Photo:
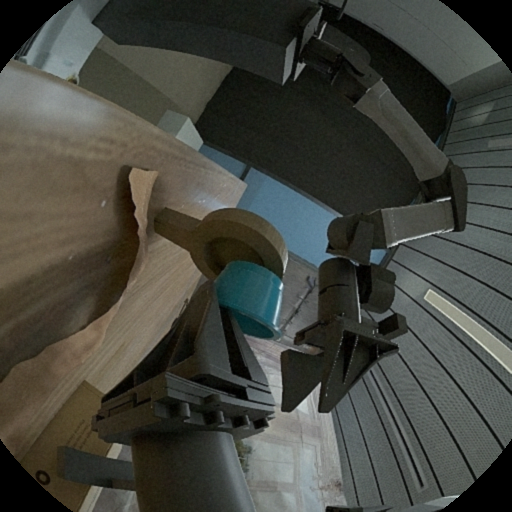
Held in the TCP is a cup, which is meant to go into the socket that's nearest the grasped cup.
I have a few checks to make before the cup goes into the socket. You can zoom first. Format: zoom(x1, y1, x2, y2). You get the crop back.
zoom(170, 160, 370, 360)
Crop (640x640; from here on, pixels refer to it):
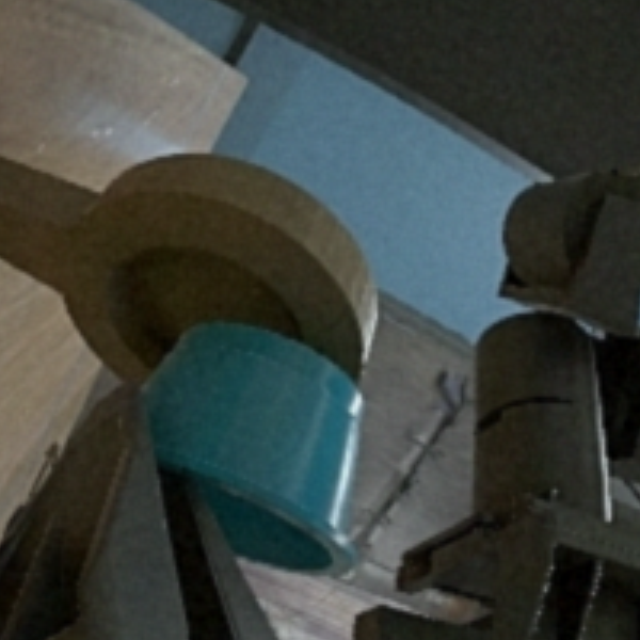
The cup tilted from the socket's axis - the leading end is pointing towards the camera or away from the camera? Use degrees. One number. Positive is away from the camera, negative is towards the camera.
-13
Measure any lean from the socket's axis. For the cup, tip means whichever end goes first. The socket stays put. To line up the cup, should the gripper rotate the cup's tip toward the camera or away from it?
Rotate the tip 13° away from the camera.
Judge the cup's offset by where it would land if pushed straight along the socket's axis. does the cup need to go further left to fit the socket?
yes
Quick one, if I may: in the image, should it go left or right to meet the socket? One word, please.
left
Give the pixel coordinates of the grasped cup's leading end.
(269, 381)
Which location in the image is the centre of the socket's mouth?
(202, 330)
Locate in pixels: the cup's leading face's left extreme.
(179, 340)
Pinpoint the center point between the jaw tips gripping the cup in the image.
(132, 408)
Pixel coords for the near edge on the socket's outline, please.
(229, 258)
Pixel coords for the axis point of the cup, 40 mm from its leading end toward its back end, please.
(214, 511)
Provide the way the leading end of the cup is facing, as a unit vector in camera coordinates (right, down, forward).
[0.34, -0.79, 0.51]
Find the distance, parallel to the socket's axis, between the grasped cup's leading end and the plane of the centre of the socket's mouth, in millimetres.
8.2 mm
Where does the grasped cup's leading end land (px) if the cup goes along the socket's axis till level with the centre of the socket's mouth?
(277, 360)
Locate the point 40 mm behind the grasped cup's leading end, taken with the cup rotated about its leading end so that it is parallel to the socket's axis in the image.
(221, 501)
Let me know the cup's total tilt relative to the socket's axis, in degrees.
13°
